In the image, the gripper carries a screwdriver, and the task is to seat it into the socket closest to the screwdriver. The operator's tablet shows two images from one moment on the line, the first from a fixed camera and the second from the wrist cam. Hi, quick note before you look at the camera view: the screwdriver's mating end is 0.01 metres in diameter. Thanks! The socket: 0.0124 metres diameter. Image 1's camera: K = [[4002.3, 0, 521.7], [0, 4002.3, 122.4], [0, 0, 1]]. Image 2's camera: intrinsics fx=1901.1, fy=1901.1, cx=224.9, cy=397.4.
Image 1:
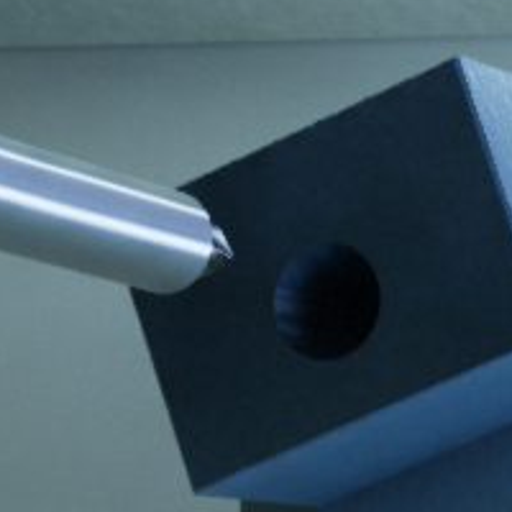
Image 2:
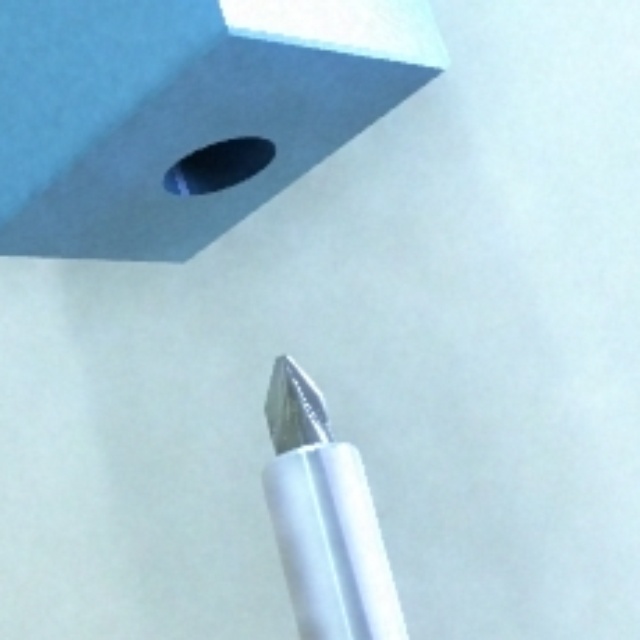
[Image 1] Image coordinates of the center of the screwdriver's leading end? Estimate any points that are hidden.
(230, 260)
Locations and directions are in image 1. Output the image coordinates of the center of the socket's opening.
(326, 301)
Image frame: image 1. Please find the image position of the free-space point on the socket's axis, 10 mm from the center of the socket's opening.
(282, 292)
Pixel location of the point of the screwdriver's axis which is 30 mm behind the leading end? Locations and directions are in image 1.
(62, 211)
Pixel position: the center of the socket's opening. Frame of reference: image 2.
(219, 167)
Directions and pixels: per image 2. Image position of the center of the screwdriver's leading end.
(281, 356)
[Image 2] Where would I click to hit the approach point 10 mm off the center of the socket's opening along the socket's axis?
(248, 252)
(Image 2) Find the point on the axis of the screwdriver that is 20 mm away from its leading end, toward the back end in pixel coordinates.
(330, 546)
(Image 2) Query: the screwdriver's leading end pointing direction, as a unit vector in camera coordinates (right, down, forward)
[-0.22, -0.92, 0.31]
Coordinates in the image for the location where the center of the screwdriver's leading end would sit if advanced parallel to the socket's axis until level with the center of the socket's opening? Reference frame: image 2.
(215, 160)
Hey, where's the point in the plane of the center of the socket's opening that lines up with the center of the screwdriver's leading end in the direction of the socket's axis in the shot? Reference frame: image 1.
(331, 281)
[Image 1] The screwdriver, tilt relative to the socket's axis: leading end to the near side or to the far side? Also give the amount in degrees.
Near side, 4 deg
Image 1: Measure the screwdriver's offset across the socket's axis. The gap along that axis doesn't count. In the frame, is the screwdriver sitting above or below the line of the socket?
Above
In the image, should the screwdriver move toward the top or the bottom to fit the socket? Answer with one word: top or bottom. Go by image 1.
bottom
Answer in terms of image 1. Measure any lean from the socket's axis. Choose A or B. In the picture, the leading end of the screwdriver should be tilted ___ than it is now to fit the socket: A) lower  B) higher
B
